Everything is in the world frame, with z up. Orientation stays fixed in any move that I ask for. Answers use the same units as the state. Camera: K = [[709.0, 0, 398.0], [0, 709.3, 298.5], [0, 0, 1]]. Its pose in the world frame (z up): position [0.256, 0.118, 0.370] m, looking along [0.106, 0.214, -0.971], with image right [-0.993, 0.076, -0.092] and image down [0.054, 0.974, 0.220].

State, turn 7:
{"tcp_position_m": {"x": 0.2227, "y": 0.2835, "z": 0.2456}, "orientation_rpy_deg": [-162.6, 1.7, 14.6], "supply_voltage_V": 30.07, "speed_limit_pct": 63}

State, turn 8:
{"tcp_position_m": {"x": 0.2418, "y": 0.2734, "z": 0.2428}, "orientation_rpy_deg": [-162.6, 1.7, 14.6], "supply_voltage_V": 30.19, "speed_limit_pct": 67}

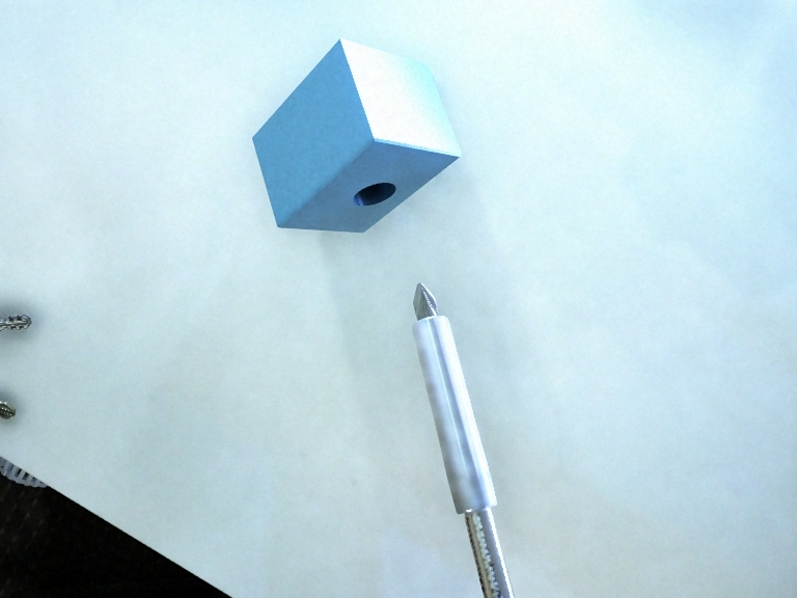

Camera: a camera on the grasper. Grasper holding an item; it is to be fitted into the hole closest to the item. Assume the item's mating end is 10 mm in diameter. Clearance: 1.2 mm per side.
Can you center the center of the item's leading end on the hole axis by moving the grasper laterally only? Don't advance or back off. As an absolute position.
{"x": 0.2455, "y": 0.2730, "z": 0.2458}
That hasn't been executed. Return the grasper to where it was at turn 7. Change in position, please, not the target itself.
{"x": -0.0191, "y": 0.0101, "z": 0.0028}
